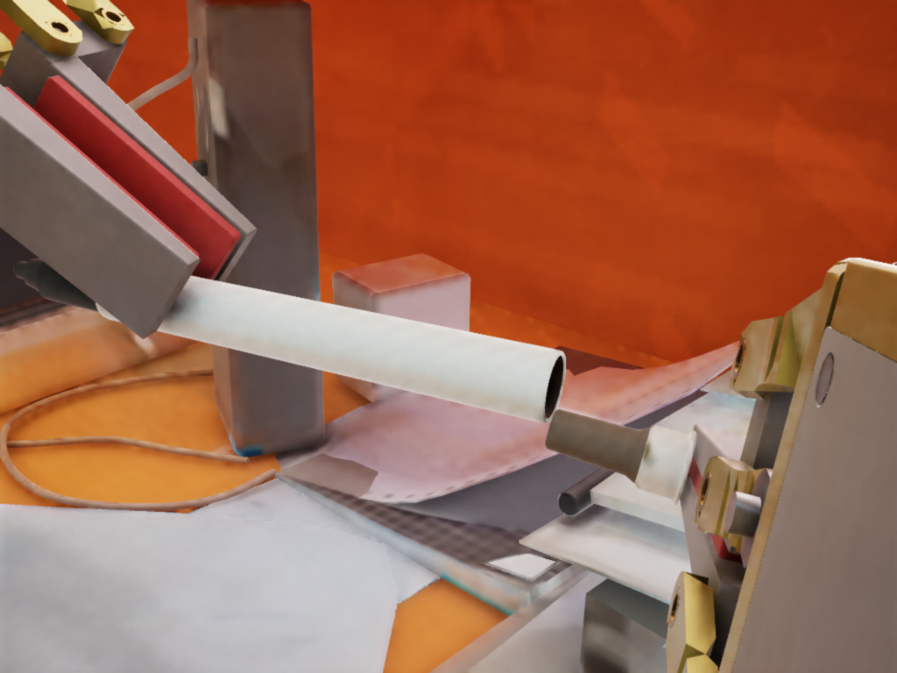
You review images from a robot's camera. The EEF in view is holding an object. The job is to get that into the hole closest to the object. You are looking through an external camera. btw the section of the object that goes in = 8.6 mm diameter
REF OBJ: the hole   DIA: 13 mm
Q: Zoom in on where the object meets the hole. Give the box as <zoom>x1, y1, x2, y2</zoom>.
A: <zoom>510, 310, 730, 530</zoom>
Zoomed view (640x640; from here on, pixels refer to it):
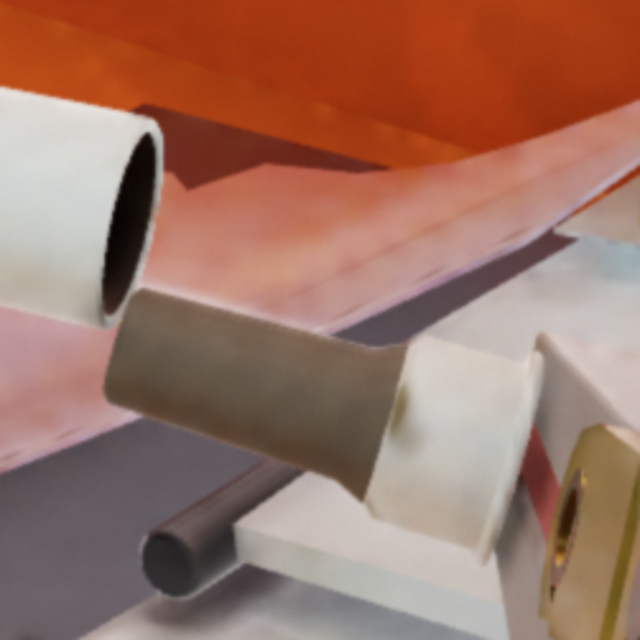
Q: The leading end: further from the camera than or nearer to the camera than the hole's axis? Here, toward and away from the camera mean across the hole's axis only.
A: Nearer
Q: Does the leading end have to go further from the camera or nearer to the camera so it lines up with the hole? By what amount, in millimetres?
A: Further, 2.4 mm
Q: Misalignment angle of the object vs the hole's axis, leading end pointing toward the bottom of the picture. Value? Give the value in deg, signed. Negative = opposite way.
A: -4
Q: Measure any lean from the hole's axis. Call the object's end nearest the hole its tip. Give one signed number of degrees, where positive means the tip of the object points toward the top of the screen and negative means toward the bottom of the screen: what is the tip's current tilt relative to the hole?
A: 4
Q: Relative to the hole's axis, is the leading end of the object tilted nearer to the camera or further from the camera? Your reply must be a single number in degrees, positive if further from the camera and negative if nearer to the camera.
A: -9
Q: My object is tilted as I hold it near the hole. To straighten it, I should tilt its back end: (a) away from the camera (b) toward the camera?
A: b
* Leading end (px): (117, 343)
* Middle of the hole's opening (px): (131, 224)
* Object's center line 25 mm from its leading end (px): (477, 451)
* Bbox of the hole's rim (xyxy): [101, 132, 158, 316]
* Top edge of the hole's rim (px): (150, 131)
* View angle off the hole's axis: 77°
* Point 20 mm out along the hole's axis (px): (417, 285)
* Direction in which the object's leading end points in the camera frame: [-0.95, -0.28, 0.17]
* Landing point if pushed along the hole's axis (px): (98, 338)
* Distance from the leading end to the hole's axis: 8.4 mm
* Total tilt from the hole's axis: 10°
